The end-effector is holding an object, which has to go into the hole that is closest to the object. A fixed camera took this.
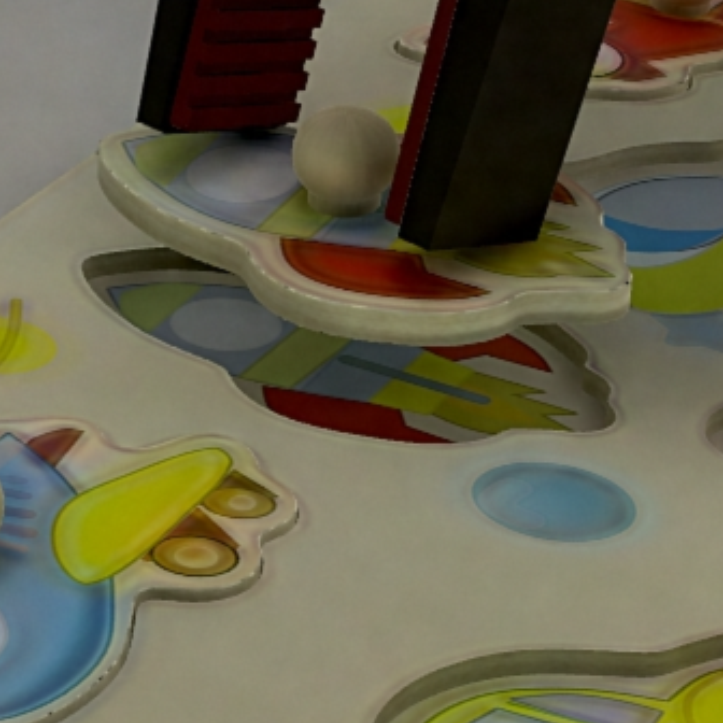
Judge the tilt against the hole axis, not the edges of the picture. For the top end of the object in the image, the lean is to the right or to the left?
left

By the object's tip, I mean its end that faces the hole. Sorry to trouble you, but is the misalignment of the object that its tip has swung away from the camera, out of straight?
Yes
